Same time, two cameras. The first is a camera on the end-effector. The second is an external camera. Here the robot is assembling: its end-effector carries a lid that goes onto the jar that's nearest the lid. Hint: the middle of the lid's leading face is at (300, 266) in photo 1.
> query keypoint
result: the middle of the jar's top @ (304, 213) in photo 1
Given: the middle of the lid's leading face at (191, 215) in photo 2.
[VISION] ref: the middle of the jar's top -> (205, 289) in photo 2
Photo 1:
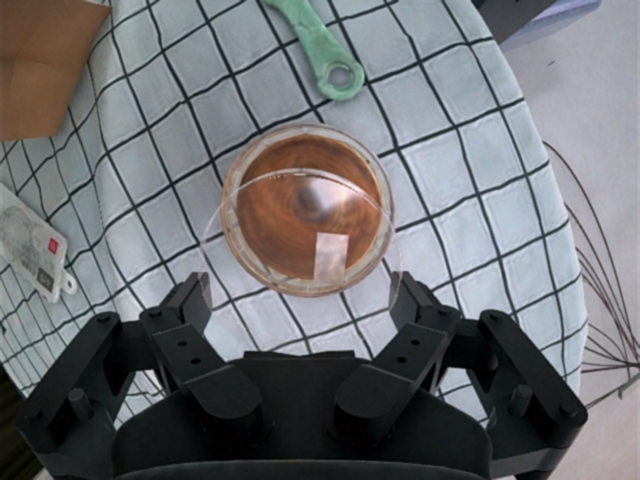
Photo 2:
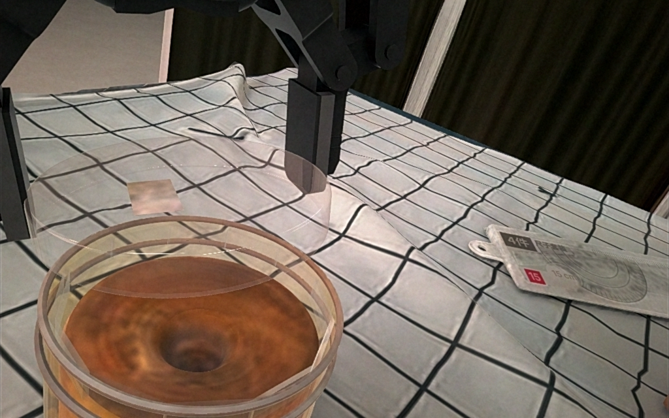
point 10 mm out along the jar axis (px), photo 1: (301, 216)
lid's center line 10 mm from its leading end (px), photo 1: (299, 276)
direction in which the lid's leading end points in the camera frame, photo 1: [-0.05, -0.33, 0.94]
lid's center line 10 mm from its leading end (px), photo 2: (190, 185)
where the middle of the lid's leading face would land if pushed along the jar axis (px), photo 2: (187, 246)
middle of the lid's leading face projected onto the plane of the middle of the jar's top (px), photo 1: (303, 259)

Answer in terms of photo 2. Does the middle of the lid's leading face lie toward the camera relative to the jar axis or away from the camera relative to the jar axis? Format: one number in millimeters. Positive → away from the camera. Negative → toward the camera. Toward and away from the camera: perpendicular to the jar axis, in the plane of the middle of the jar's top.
21

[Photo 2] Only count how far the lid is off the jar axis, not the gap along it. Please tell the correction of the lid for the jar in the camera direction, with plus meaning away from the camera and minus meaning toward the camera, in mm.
-21 mm

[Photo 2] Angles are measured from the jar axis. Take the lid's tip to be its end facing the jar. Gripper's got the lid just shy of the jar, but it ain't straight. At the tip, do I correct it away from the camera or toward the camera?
Away

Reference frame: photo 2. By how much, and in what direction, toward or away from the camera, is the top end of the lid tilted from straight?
3° away from the camera

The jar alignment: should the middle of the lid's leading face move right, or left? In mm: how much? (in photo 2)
right, 7 mm

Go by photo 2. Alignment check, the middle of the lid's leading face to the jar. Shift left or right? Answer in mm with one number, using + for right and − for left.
7
